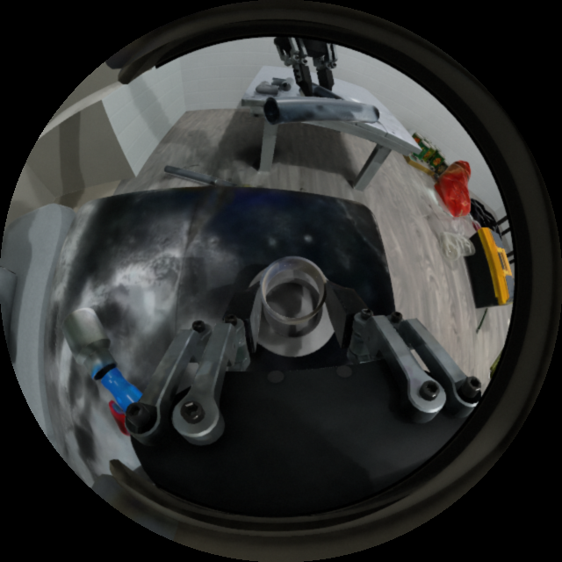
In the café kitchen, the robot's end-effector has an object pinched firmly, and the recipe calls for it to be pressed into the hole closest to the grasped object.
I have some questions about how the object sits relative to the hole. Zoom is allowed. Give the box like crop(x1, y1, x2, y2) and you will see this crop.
crop(200, 220, 350, 370)
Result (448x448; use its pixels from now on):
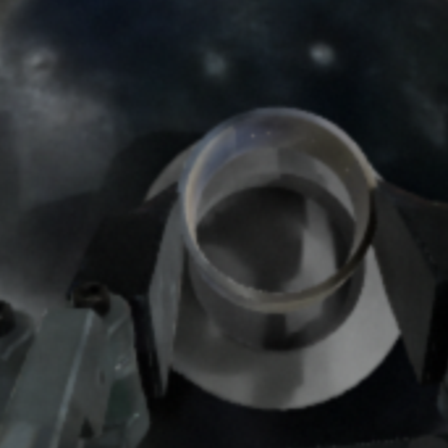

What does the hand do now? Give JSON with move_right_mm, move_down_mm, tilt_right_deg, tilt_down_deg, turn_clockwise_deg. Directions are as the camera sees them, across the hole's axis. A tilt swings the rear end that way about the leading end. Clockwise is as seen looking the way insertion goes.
{"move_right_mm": 2.3, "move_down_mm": 7.8, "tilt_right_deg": 10, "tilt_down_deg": 1, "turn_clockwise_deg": 0}
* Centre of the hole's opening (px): (280, 259)
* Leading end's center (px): (275, 223)
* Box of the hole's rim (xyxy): [188, 172, 365, 351]
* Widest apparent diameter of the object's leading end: 178 px
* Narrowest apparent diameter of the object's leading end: 172 px
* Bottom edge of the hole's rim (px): (281, 351)
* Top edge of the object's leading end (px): (273, 140)
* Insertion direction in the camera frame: [-0.15, 0.31, 0.94]
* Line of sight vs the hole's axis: 16°
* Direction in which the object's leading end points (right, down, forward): [0.03, 0.33, 0.95]
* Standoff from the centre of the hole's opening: 0.0057 m
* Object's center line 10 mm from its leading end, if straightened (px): (284, 212)
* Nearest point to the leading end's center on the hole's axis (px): (284, 255)
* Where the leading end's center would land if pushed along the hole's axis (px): (270, 228)
